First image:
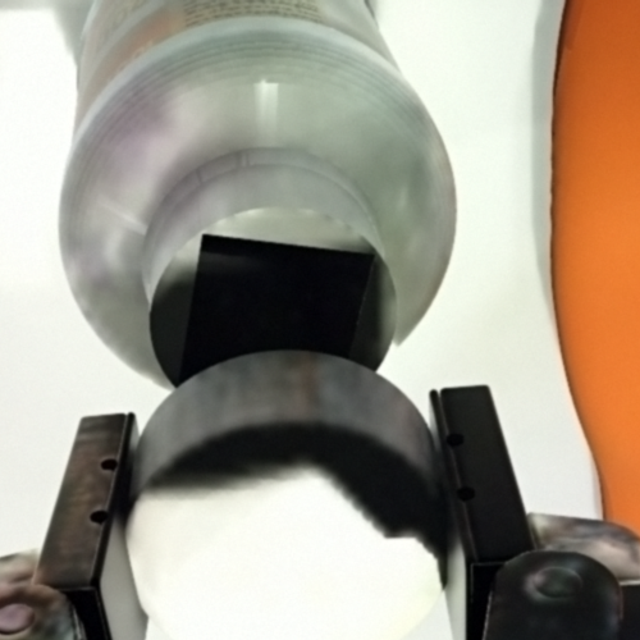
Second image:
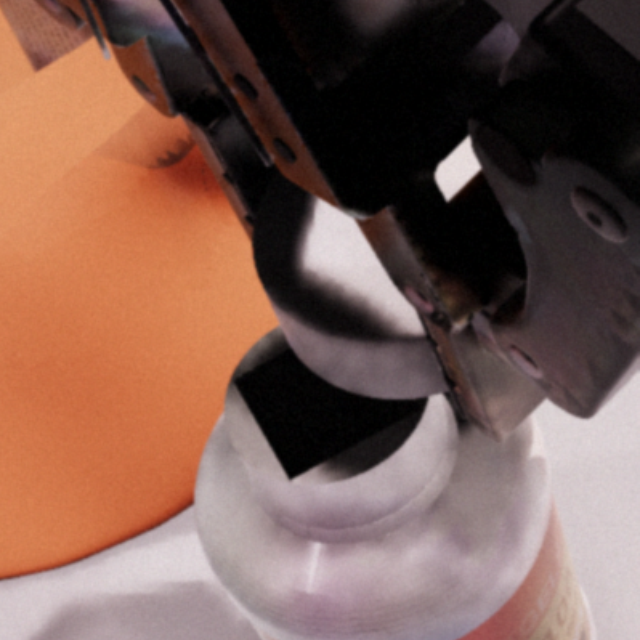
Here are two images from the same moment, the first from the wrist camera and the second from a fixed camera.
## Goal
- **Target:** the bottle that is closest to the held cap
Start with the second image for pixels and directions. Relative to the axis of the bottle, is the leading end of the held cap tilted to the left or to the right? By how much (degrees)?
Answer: left, 1°
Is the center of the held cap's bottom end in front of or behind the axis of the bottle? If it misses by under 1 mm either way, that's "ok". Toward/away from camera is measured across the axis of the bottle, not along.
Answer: behind
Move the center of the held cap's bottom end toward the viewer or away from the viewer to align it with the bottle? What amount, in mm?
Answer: toward, 7.0 mm
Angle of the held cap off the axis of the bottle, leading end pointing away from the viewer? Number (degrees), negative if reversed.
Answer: 4
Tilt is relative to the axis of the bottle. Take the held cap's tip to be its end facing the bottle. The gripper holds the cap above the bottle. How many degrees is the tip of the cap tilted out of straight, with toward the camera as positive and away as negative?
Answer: -4°
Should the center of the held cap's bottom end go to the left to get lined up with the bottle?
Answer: yes
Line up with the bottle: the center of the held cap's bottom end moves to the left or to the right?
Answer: left
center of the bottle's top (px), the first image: (273, 323)
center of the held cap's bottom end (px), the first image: (284, 482)
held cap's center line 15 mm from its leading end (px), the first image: (287, 558)
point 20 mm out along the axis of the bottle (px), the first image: (289, 413)
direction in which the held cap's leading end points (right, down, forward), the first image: [0.03, -0.60, 0.80]
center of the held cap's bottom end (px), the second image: (411, 279)
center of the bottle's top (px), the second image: (325, 392)
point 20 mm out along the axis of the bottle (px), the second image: (288, 312)
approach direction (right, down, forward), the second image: [0.34, 0.56, 0.76]
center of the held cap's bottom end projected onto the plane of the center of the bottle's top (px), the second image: (422, 313)
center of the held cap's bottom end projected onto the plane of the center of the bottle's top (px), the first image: (278, 445)
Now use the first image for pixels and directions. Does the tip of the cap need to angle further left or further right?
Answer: Further left
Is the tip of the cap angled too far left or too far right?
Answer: Too far right
